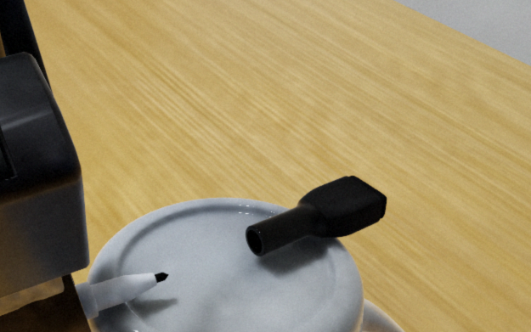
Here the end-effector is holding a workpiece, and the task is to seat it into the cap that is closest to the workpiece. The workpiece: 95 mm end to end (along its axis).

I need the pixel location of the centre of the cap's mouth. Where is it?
(254, 241)
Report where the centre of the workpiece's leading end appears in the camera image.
(168, 274)
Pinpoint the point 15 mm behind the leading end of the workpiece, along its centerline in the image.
(115, 291)
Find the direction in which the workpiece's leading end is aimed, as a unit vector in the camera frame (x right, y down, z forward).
[0.87, -0.26, 0.41]
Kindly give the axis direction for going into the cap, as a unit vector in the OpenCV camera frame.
[0.76, -0.31, 0.57]
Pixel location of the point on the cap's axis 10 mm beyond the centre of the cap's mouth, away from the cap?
(226, 253)
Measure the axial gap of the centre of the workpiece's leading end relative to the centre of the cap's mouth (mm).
28 mm
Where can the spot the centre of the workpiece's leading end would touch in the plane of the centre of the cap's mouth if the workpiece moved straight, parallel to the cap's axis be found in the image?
(250, 240)
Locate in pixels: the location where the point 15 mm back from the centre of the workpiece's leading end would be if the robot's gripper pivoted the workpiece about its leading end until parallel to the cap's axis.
(119, 295)
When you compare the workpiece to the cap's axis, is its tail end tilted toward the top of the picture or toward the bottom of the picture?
up
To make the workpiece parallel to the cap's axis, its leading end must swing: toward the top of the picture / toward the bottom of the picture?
up
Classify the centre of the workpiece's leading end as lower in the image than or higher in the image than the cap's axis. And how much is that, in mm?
higher, 1 mm
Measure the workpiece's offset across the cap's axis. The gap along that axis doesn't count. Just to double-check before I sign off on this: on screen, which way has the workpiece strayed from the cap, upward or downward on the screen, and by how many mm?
Upward, 1 mm
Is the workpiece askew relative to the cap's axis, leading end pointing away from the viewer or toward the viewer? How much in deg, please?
toward, 10°
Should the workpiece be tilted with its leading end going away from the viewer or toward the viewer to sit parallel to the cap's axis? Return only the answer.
away
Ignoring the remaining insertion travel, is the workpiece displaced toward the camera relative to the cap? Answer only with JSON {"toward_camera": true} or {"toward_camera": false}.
{"toward_camera": false}
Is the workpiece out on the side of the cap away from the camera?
Yes
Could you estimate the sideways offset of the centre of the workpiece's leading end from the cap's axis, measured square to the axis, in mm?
2 mm
